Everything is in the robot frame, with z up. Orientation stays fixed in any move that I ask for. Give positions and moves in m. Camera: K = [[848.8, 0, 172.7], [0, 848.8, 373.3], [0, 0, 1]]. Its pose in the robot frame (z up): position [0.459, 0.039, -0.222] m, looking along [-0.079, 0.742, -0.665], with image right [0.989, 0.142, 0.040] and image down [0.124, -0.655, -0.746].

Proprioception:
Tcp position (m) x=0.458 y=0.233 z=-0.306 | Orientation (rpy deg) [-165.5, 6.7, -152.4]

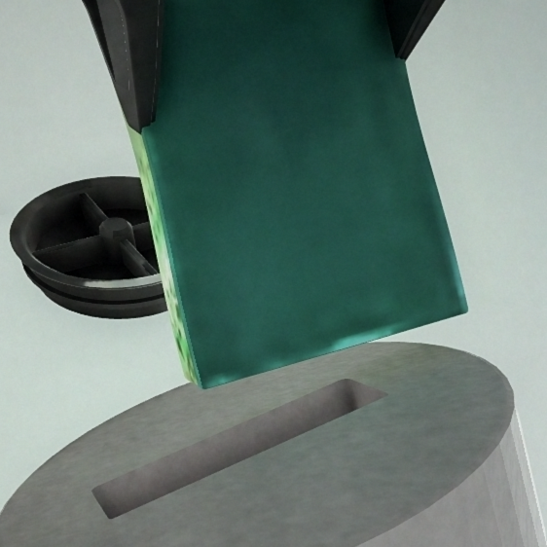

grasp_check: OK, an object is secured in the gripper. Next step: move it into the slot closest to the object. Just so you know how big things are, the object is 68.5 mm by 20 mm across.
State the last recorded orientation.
[-165.5, 6.7, -152.4]
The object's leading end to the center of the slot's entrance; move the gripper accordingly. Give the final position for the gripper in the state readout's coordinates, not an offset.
x=0.440 y=0.206 z=-0.315
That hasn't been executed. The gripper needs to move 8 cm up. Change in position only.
x=0.000 y=0.000 z=0.080
